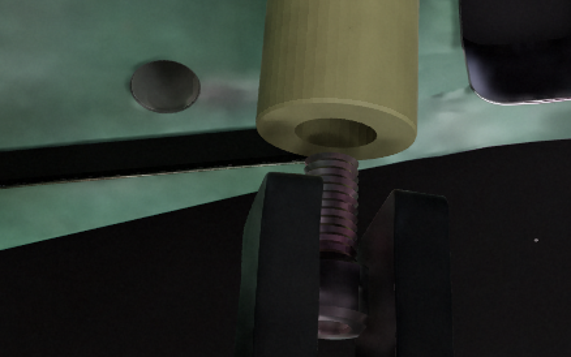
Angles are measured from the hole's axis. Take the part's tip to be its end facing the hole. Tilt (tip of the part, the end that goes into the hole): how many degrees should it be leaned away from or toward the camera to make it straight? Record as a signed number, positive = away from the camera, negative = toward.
-5°
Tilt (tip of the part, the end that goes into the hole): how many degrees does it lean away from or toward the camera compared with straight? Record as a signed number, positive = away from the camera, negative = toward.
5°
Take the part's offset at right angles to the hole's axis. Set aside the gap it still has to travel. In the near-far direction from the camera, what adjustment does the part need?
Move it nearer the camera.
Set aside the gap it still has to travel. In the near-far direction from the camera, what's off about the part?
It's too far from the camera.
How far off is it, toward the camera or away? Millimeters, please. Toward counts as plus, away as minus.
-4 mm
